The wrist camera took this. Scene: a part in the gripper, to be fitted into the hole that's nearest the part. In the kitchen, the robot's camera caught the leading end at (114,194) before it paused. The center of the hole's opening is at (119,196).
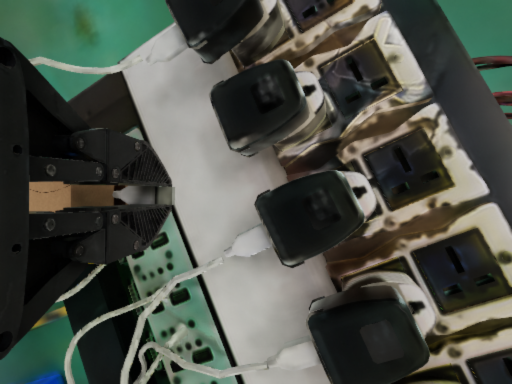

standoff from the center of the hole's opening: 4 mm
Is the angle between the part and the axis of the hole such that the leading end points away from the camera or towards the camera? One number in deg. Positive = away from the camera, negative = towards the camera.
-6
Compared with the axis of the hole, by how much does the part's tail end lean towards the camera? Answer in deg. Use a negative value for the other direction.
-6
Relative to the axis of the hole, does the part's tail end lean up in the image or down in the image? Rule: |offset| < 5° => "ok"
ok
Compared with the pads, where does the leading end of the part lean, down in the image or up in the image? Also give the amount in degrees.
1° up
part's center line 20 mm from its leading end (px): (141,195)
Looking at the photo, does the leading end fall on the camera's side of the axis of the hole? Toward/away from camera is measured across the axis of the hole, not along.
yes
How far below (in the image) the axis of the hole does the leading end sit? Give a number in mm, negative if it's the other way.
-2
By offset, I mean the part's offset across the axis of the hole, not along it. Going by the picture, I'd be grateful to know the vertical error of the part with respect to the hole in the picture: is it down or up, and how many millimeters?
Up, 2 mm
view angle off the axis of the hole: 50°
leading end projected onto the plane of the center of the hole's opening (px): (110,194)
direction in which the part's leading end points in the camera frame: [-0.99, -0.02, 0.14]
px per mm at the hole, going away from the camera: 1.0
